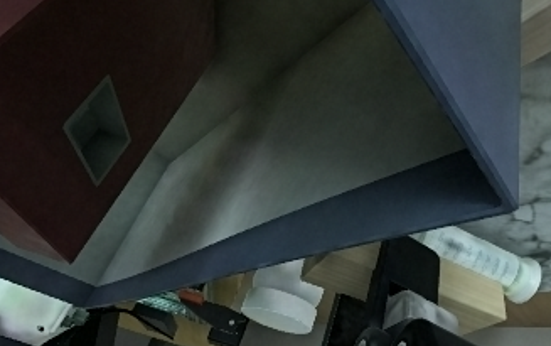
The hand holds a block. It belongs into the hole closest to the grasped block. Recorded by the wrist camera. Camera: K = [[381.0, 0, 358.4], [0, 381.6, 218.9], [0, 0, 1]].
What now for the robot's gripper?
Tilt the block's back end 12.1° to the near side, pivoting on its leading end. Twist it 7.8° counterclockwise, as seen from its back end. Move the block 10 mm toward the top of the picture and 2 mm to the far side. Then guide it straight in.
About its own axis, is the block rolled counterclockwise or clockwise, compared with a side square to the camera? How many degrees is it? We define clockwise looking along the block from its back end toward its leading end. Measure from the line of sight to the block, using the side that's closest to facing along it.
clockwise, 32.3°
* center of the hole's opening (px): (102, 134)
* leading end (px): (317, 247)
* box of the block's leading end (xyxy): [298, 211, 338, 280]
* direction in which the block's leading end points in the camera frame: [-0.86, -0.37, -0.36]
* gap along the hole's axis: 75 mm
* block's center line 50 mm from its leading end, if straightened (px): (449, 295)
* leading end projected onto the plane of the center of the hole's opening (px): (86, 162)
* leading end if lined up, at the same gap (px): (327, 220)
